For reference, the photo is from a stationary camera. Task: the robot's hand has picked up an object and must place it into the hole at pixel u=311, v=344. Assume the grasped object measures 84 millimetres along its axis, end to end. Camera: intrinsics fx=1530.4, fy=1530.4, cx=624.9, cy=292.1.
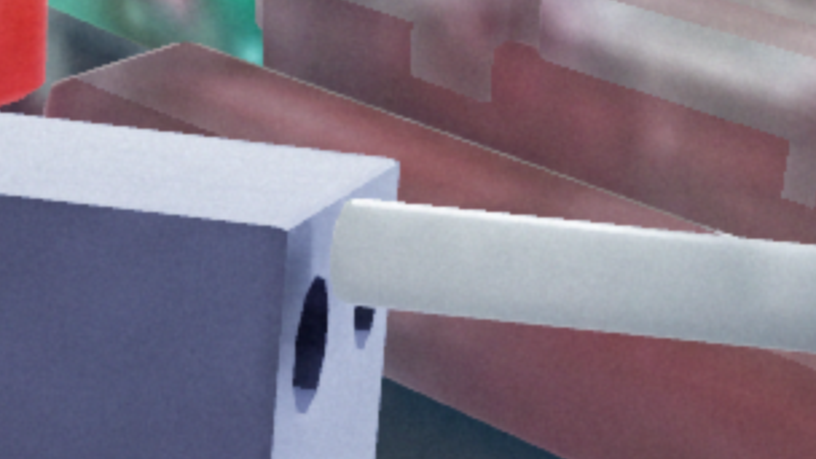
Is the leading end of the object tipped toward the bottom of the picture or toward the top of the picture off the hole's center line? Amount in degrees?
Down, 1°

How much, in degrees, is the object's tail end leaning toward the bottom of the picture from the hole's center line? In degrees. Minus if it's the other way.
-1

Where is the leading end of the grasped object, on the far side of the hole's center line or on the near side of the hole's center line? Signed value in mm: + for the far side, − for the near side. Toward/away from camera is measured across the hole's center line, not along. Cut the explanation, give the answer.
-6

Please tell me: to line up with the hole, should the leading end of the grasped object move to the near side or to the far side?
Far side

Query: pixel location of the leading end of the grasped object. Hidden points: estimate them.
[339, 250]

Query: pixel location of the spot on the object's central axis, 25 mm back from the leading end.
[748, 293]

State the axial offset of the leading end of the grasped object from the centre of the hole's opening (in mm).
2 mm

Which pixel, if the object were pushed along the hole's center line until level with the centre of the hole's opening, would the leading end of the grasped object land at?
[302, 246]
